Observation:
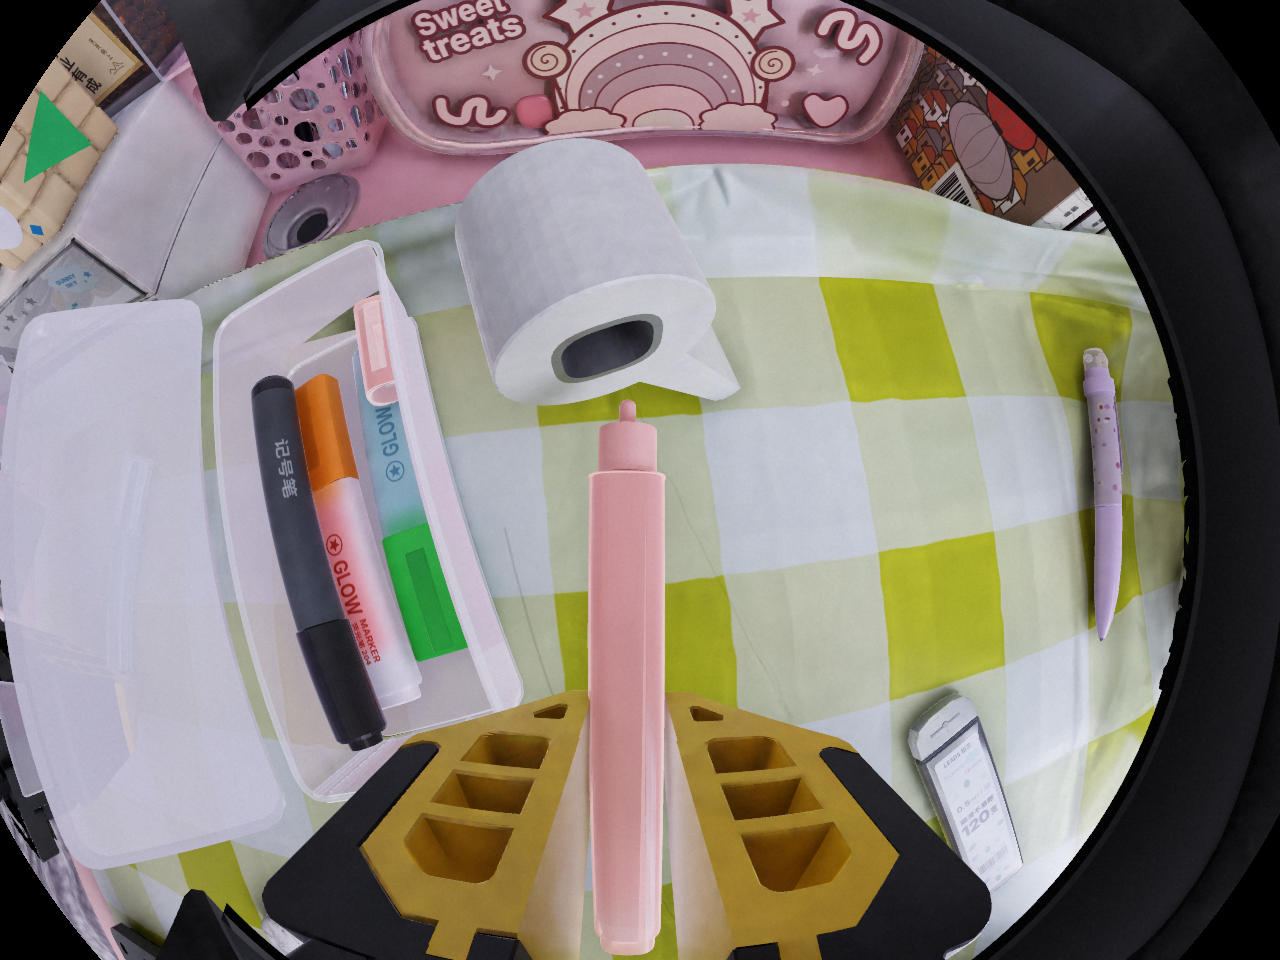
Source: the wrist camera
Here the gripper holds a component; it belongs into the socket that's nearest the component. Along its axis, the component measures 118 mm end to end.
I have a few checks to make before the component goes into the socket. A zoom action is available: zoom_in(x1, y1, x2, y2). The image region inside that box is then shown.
zoom_in(460, 260, 910, 710)
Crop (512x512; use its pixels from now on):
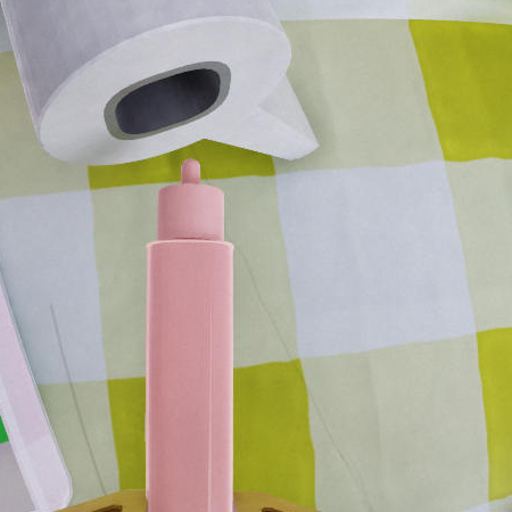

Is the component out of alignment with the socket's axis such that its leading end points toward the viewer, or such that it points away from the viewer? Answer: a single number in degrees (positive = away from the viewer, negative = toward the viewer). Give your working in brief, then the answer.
If it were straight, the component would be seen about 71° from end-on
It's seen about 69° from end-on
Its back end leans 71 - 69 = 2° toward the viewer, so its leading end points away from the viewer
Final answer: 2

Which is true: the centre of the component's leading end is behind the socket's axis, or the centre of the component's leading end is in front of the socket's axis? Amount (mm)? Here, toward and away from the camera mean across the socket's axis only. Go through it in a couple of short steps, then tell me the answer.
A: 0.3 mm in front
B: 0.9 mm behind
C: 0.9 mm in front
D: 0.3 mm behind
Leading end at [190, 159], socket at [168, 103]
Gap along the axis ≈ 11.2 mm
Pushed straight in, it lands at [169, 105]
Its miss has a component of 2.2 px away from the viewer
Scale that way ≈ 2.33 px/mm
Offset = 2.2 / 2.33 = 0.9 mm
Final answer: B

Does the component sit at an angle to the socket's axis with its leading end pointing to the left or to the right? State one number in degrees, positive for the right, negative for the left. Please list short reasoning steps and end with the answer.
Leading end at [190, 159]
50 mm back along its center line: [189, 453]
If it were straight, that would be at [296, 432]
The difference has a component of 106.5 px to the left
At about 6.1 px/mm, that's 106.5 / 6.1 = 17.5 mm
Its back end leans asin(17.5 / 50) = 20° that way, so its leading end points to the right
Final answer: 20

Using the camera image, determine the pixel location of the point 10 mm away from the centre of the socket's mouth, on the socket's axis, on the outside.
[187, 151]

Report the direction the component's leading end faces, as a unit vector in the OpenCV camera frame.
[0.00, -0.98, 0.20]
